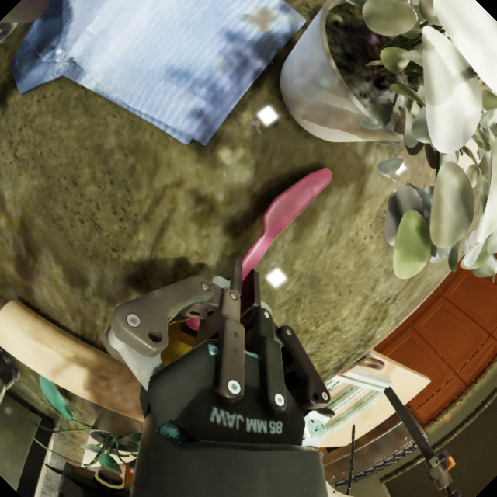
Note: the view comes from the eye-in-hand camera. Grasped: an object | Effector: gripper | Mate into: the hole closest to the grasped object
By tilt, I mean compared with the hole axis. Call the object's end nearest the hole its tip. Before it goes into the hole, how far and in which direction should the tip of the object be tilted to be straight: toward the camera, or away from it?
13° away from the camera
